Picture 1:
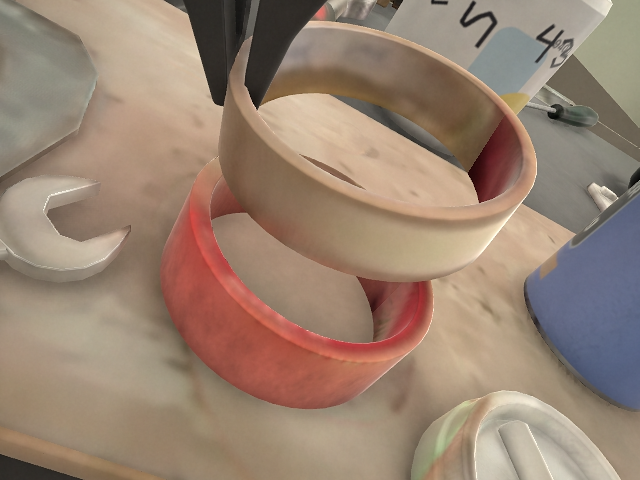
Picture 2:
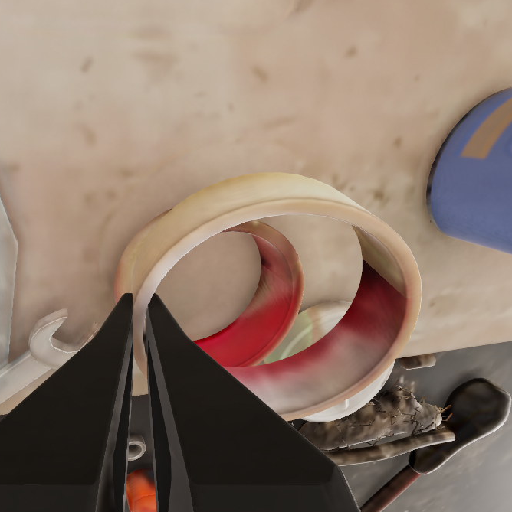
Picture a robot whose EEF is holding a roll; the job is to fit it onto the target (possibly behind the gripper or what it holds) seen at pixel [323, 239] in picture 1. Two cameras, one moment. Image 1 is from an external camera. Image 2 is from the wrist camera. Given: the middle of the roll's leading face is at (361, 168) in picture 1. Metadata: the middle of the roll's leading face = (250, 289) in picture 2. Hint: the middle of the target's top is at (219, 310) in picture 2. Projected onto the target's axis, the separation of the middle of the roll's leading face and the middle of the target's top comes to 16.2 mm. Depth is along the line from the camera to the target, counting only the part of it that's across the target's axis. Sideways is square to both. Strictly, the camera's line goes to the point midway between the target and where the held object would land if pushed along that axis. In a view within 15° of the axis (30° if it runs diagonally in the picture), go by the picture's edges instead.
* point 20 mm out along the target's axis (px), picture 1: (360, 190)
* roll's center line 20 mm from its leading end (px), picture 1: (385, 111)
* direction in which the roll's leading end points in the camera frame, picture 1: [-0.26, 0.65, 0.71]
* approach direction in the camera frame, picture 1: [-0.48, 0.64, 0.60]
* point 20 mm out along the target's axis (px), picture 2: (242, 338)
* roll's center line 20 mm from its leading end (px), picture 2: (267, 326)
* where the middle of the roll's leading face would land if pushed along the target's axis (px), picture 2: (229, 269)
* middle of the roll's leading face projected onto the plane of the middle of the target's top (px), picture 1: (334, 205)
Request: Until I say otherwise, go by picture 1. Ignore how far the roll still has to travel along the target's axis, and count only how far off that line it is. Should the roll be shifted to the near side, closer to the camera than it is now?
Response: Yes
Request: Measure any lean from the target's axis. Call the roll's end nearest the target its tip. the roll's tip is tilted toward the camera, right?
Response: no
